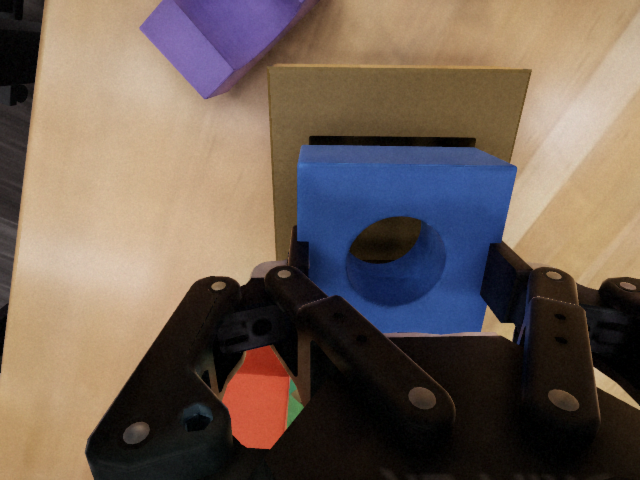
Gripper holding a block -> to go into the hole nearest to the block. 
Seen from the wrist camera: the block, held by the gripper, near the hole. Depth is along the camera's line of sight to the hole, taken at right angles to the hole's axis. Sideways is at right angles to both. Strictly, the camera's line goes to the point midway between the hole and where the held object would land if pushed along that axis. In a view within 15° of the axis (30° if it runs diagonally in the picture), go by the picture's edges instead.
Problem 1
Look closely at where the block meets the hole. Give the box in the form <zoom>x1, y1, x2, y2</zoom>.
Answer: <zoom>180, 30, 530, 380</zoom>
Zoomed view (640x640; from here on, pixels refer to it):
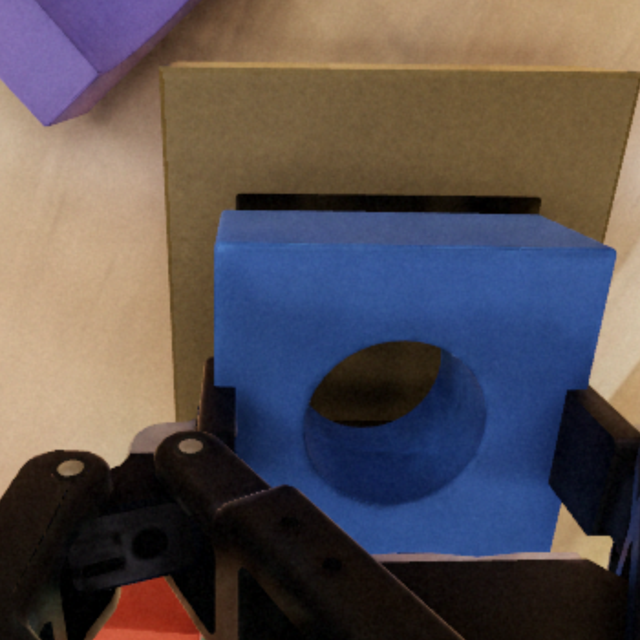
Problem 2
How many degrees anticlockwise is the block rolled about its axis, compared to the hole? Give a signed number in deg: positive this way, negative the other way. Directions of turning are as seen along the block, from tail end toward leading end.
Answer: -1
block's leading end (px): [368, 362]
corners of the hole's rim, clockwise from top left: [234, 192], [542, 196], [492, 458], [235, 453]
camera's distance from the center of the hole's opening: 19.3 cm
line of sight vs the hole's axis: 24 deg
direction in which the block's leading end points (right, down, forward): [-0.02, -0.40, 0.92]
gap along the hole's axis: 14.1 mm
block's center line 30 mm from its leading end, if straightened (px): [386, 419]
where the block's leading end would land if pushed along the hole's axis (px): [361, 340]
